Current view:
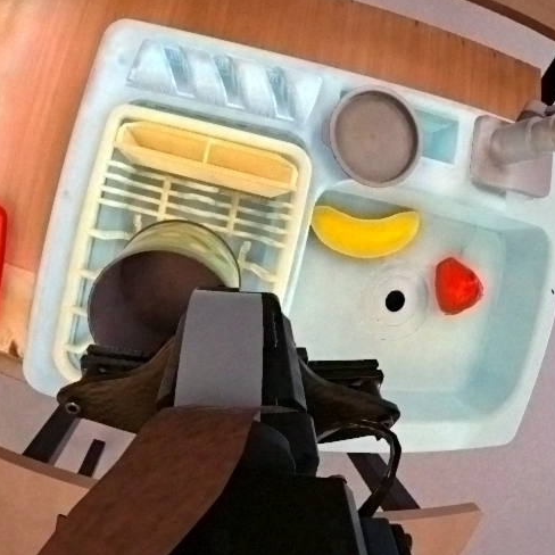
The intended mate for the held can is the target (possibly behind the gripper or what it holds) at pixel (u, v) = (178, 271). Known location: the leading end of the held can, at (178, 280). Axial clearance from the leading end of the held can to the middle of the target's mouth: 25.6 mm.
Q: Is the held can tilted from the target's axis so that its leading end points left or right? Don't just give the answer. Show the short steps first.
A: Leading end at (178, 280)
50 mm back along its center line: (163, 317)
If it were straight, that would be at (171, 299)
The difference has a component of 8.7 px left
At about 2.4 px/mm, that's 8.7 / 2.4 = 3.6 mm
Its tail end leans asin(3.6 / 50) = 4° that way, so its leading end points right
Answer: Right

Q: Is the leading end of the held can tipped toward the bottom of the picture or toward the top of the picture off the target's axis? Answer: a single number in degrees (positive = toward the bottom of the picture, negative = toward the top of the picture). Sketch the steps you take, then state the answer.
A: Leading end at (178, 280)
50 mm back along its center line: (163, 317)
If it were straight, that would be at (171, 299)
The difference has a component of 18.8 px toward the bottom of the picture
At about 2.3 px/mm, that's 18.8 / 2.3 = 8.2 mm
Its tail end leans asin(8.2 / 50) = 9° that way, so its leading end points toward the top of the picture
Answer: -9
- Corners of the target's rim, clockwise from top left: (118, 112), (304, 157), (240, 415), (59, 370)
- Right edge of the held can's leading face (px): (241, 281)
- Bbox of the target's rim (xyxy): [59, 112, 304, 415]
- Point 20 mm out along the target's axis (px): (176, 276)
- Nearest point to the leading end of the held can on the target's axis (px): (175, 278)
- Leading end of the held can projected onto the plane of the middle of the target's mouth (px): (180, 273)
